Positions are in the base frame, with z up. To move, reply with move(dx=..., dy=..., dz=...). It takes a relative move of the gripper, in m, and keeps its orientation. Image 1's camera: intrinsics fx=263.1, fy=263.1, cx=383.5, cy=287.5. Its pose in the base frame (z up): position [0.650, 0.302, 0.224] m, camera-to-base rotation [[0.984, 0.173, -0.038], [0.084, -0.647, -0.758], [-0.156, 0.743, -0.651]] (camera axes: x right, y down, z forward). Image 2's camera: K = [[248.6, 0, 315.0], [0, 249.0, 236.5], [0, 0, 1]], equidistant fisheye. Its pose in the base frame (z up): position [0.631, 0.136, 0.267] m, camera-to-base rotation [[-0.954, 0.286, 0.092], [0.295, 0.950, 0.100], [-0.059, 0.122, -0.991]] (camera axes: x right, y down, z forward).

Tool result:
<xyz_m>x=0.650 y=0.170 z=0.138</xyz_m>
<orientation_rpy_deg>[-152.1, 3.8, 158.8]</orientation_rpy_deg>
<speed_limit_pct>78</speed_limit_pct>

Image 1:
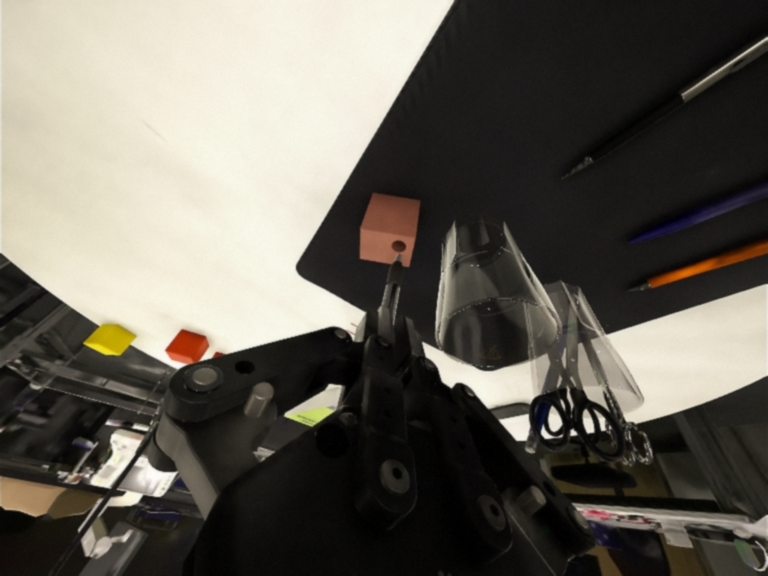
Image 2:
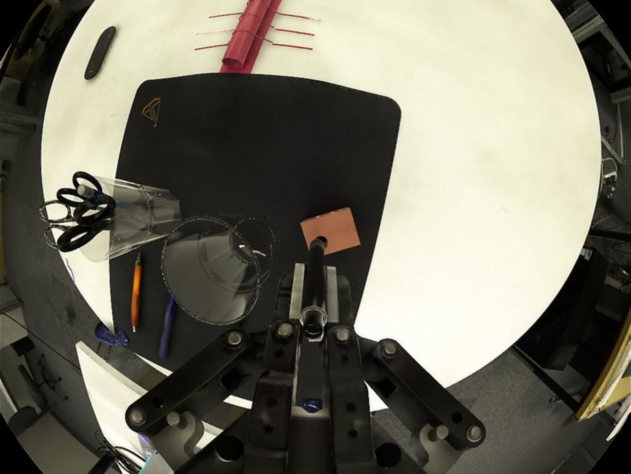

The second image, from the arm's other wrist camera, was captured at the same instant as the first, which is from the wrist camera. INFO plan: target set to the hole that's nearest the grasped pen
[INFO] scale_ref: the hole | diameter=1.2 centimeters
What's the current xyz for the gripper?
x=0.650 y=0.170 z=0.138
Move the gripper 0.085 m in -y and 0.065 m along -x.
move(dx=-0.065, dy=-0.085, dz=0.000)
